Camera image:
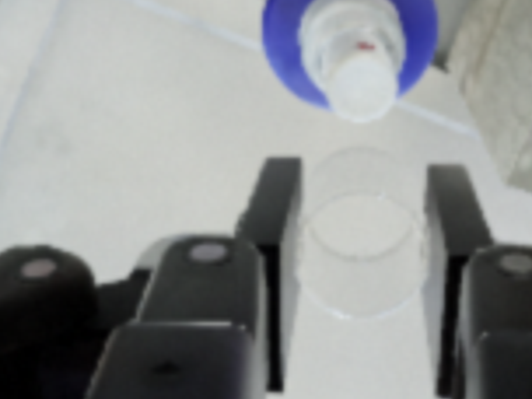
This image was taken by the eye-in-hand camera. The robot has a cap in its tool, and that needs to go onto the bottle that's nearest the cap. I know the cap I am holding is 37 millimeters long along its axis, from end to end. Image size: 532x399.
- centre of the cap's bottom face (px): (360, 204)
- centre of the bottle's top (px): (361, 88)
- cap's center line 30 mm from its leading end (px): (361, 244)
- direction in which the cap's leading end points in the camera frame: [-0.07, -0.22, 0.97]
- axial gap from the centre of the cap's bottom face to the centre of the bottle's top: 28.7 mm
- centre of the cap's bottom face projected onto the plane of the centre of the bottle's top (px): (353, 148)
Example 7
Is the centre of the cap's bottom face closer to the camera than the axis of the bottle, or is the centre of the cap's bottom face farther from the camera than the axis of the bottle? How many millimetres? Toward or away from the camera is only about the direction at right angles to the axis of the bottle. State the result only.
farther, 13.7 mm
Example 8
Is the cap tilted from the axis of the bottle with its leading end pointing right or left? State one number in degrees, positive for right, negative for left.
1
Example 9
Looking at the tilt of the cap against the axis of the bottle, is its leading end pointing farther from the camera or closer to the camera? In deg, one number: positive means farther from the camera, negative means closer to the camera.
15
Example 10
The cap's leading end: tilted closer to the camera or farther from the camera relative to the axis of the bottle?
farther
